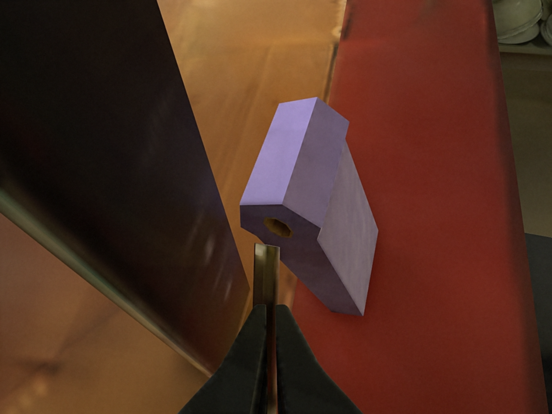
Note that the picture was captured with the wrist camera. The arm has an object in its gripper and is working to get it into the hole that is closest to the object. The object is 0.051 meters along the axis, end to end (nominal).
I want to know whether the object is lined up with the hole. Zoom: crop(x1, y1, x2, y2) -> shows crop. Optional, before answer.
crop(190, 200, 310, 320)
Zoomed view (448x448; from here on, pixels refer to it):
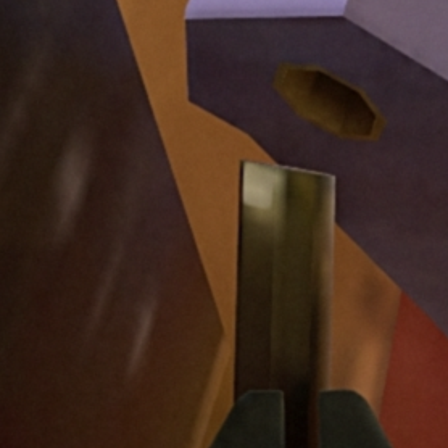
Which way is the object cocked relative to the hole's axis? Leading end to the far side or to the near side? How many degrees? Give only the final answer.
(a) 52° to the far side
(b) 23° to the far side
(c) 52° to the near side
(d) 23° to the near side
d
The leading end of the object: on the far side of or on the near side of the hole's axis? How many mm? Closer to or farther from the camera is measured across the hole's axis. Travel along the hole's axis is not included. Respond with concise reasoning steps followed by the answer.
Leading end at (287, 160), hole at (329, 103)
Gap along the axis ≈ 6.0 mm
Pushed straight in, it lands at (309, 95)
Its miss has a component of 0.6 px to the near side
Scale that way ≈ 5.64 px/mm
Offset = 0.6 / 5.64 = 0.1 mm
So: Near side, 0.1 mm
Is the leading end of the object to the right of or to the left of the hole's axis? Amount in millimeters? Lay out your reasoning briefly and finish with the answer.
Leading end at (287, 160), hole at (329, 103)
Gap along the axis ≈ 6.0 mm
Pushed straight in, it lands at (309, 95)
Its miss has a component of 21.3 px left
Scale that way ≈ 12.46 px/mm
Offset = 21.3 / 12.46 = 1.7 mm
So: Left, 1.7 mm
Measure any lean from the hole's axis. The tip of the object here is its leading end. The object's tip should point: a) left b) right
b
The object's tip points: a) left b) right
a
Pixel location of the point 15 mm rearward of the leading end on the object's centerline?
(283, 355)
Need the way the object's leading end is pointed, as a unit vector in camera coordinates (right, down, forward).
[0.02, -0.99, 0.11]
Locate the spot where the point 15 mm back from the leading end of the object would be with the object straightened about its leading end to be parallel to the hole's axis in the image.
(228, 338)
